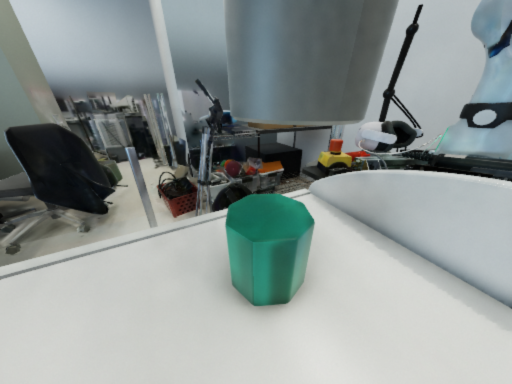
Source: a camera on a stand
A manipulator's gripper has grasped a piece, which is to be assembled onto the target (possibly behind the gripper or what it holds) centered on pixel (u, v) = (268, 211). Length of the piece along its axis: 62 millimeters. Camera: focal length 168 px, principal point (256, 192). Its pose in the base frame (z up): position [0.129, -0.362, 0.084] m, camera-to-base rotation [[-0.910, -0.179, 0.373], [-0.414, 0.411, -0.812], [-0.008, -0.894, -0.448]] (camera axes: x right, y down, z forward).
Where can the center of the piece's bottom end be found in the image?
(292, 118)
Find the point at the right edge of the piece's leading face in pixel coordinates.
(358, 120)
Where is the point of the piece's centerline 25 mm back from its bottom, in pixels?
(302, 21)
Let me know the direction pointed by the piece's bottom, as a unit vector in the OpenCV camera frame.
[-0.01, 0.88, 0.47]
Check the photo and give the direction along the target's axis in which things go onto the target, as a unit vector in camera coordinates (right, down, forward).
[0.01, 0.89, 0.45]
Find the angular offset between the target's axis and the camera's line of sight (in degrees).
57°
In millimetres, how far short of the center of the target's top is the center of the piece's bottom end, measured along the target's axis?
39.8 mm
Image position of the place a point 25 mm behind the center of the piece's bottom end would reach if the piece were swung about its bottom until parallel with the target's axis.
(300, 22)
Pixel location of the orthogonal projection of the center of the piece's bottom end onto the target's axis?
(271, 118)
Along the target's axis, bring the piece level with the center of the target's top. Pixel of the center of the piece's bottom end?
(284, 213)
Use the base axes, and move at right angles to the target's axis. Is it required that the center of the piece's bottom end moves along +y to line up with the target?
Yes
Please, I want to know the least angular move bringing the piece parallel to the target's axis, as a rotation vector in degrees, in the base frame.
[1, 1, 0]
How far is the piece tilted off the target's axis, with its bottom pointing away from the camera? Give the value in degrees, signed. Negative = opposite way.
1
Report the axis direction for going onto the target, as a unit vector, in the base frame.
[0.00, 0.00, -1.00]
